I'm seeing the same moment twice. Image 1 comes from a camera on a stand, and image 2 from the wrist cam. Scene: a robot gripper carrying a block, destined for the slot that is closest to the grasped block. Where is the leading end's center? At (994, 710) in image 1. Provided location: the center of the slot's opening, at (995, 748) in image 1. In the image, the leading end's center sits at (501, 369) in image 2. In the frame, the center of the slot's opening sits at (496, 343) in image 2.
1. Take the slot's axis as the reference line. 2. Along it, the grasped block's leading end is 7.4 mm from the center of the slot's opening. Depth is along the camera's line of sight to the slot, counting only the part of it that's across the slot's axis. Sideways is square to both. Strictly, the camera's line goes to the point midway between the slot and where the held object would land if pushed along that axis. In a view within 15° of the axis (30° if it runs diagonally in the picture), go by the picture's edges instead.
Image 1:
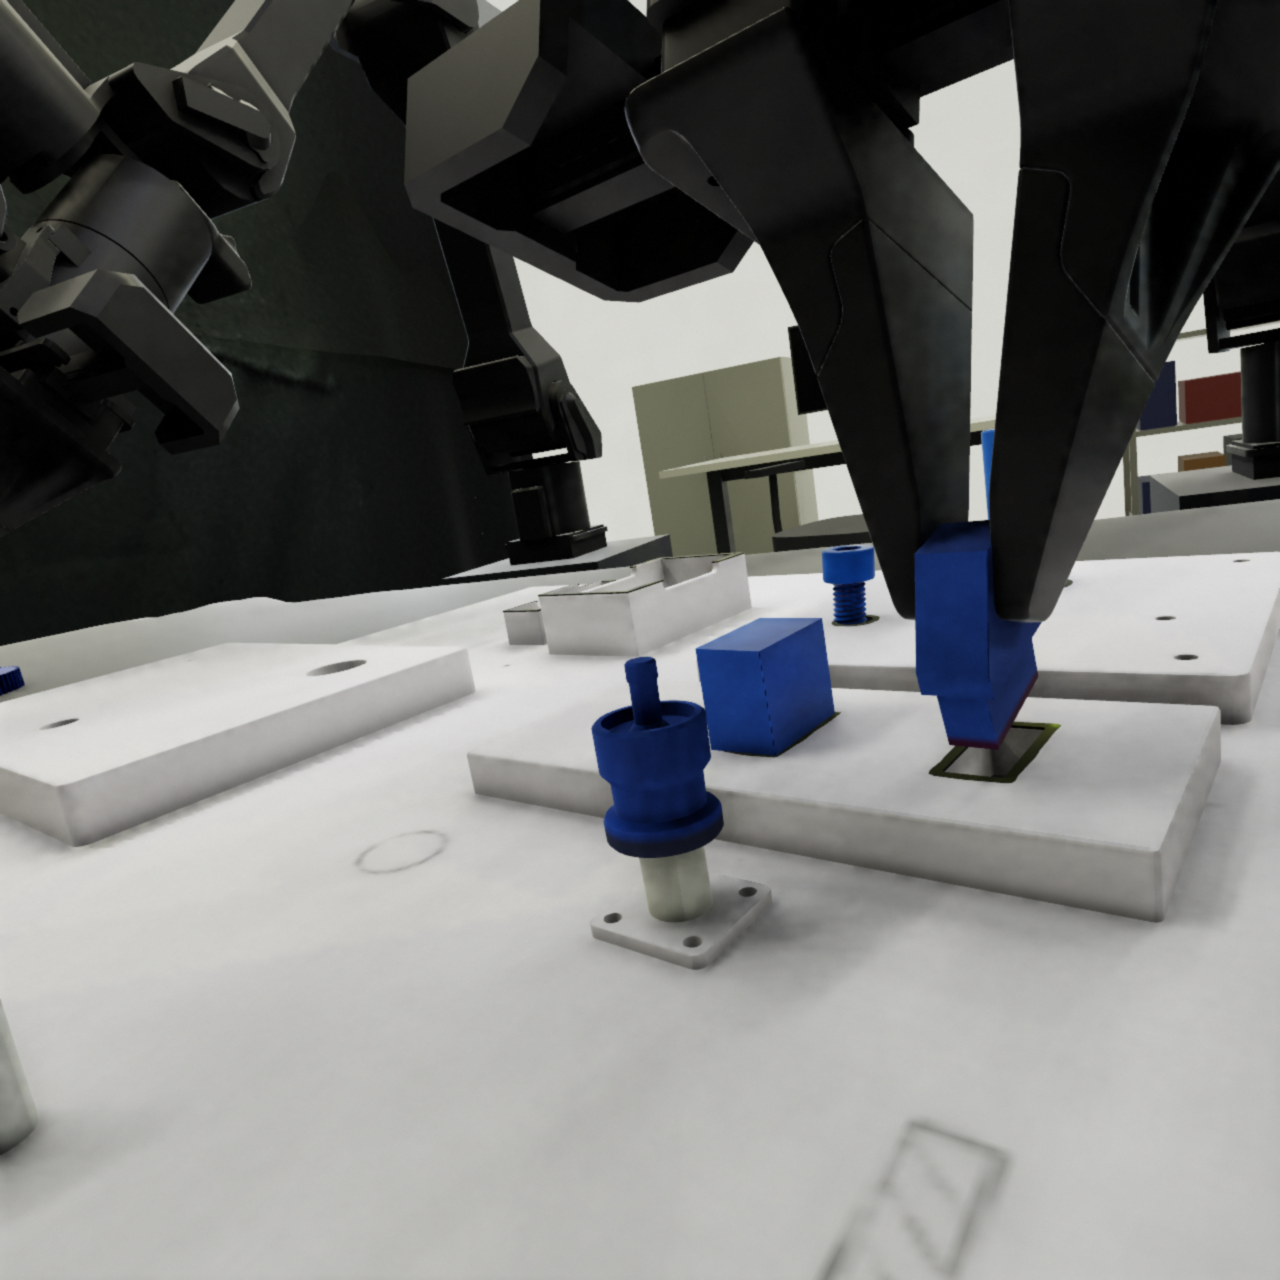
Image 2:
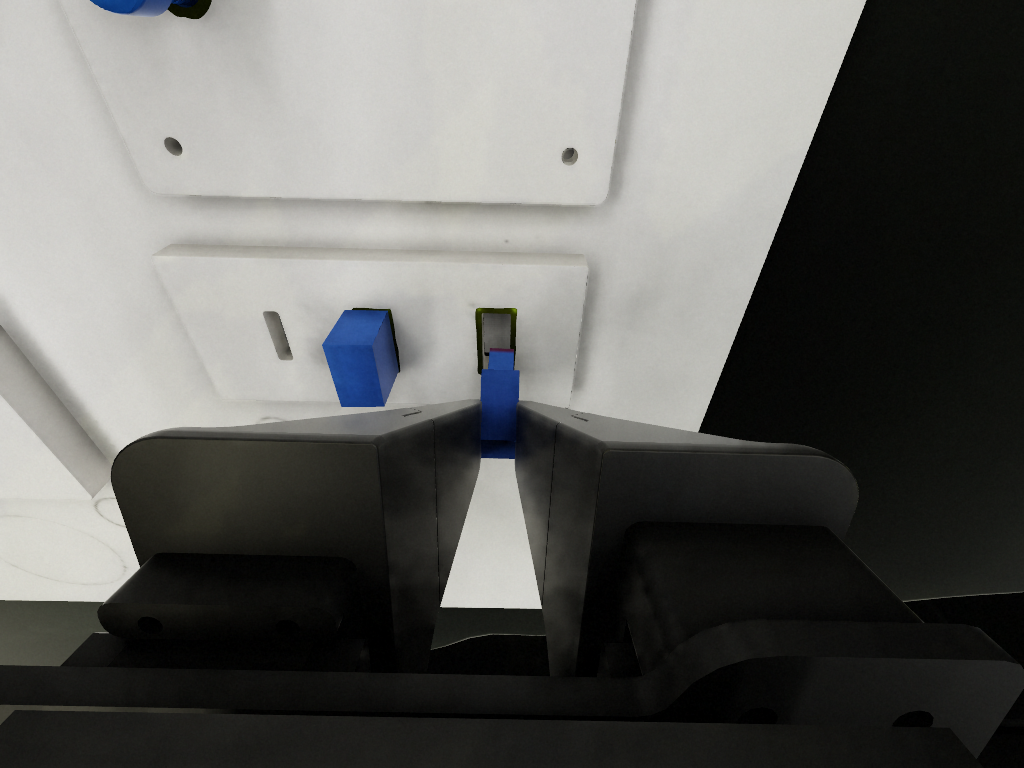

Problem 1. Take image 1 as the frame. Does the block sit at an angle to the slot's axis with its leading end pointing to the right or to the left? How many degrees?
5° right
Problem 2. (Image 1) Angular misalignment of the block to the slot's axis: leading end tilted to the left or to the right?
Right
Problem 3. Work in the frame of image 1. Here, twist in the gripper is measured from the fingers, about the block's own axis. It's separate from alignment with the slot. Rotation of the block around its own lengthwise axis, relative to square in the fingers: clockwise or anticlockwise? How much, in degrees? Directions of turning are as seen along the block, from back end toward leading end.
1° clockwise
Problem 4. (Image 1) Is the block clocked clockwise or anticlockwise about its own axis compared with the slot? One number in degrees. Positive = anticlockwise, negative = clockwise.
-1
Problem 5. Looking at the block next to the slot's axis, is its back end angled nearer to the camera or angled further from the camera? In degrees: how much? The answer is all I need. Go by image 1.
14° nearer
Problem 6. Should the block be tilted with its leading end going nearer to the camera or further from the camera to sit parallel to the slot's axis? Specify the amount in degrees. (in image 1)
14° nearer
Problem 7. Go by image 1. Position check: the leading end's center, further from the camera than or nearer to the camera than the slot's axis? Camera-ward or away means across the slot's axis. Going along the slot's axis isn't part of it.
Nearer
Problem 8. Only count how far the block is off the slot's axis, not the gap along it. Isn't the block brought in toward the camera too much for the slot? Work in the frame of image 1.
Yes
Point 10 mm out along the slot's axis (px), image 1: (990, 682)
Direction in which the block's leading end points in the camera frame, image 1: [0.32, 0.87, 0.38]
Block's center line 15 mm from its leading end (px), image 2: (499, 412)
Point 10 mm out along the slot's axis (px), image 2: (494, 363)
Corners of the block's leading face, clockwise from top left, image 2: (489, 347), (513, 348), (511, 389), (489, 388)
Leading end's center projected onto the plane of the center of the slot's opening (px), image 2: (501, 355)
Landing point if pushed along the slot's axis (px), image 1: (998, 760)
